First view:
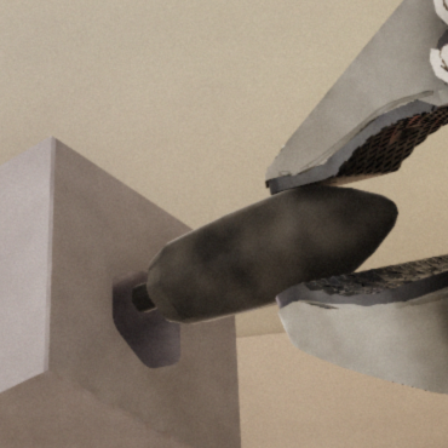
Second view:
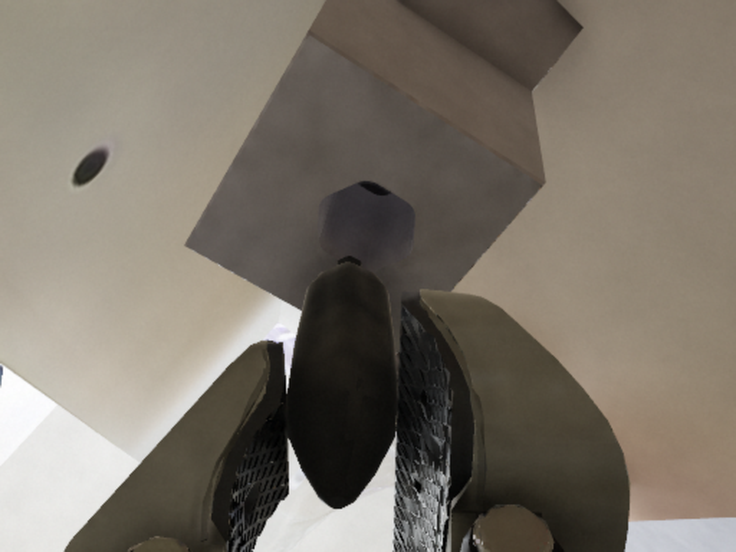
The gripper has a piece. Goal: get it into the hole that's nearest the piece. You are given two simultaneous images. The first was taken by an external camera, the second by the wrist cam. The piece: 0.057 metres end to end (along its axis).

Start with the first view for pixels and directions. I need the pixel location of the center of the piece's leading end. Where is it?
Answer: (141, 299)

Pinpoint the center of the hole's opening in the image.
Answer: (146, 318)

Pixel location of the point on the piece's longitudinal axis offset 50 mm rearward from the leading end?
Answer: (359, 221)

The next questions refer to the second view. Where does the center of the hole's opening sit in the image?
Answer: (366, 228)

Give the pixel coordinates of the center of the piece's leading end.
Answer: (349, 266)

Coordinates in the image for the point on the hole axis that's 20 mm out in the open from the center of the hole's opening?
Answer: (353, 283)

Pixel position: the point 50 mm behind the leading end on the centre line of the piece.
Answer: (339, 464)

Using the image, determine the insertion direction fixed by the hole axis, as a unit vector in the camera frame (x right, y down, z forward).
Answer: [0.11, -0.55, 0.83]

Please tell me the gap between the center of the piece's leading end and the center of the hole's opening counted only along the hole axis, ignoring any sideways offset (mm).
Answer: 4.8 mm

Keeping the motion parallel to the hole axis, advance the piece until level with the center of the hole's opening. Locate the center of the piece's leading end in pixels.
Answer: (352, 254)

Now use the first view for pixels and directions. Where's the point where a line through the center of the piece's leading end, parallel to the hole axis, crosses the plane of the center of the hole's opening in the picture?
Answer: (122, 308)

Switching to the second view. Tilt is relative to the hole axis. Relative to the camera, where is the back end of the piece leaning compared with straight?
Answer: Away from the camera

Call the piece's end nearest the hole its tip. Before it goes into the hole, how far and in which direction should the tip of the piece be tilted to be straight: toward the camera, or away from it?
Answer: 3° away from the camera

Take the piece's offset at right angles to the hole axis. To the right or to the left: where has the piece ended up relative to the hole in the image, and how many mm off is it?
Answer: To the left, 1.5 mm

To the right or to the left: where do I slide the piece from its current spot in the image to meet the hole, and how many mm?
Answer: To the right, 1.5 mm

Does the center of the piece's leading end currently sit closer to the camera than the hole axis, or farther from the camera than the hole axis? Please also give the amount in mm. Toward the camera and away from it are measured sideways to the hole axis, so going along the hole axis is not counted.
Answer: farther, 6.9 mm

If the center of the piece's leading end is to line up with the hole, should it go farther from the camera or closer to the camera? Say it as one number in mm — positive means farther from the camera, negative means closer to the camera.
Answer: -6.9
